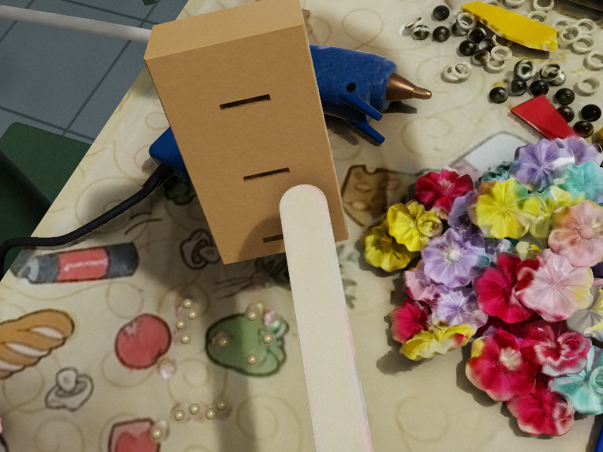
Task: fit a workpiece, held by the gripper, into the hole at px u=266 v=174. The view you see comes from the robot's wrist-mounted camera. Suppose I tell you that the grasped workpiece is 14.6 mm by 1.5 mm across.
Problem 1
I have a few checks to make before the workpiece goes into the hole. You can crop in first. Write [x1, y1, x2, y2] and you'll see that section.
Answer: [180, 100, 420, 340]
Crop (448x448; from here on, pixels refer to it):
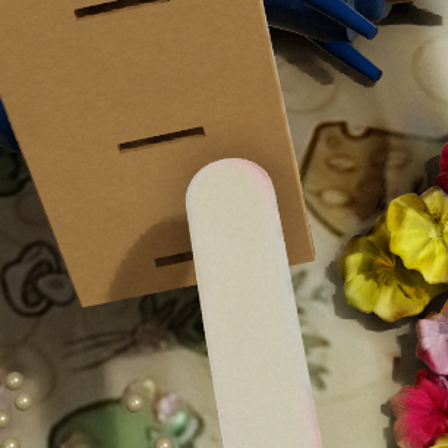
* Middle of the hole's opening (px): (161, 140)
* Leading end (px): (223, 160)
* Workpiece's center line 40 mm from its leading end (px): (262, 391)
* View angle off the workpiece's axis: 61°
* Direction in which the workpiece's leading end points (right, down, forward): [-0.15, -0.89, 0.43]
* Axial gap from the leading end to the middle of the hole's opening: 11 mm
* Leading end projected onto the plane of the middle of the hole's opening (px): (219, 124)
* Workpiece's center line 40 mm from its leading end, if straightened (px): (242, 327)
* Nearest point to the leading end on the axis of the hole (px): (162, 177)
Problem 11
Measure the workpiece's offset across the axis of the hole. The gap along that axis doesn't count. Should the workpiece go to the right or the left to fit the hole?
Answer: It should go to the left.
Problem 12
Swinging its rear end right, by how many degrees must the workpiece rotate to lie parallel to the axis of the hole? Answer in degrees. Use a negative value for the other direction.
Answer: -4
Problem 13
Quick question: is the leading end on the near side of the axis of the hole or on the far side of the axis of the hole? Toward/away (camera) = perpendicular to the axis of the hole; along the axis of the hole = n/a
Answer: Near side
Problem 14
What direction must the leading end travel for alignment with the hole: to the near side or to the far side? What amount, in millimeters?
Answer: Far side, 2 mm
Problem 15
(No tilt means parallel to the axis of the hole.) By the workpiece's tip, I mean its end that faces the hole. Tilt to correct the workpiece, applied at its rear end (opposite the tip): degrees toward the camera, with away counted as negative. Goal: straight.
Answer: 26°
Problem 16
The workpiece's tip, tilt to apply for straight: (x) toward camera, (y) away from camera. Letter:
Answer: y
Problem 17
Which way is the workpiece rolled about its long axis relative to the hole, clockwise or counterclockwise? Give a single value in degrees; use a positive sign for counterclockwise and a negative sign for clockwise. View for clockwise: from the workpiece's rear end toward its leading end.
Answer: 0
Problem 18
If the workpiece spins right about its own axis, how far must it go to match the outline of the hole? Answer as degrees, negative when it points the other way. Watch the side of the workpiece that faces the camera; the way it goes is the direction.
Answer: 0
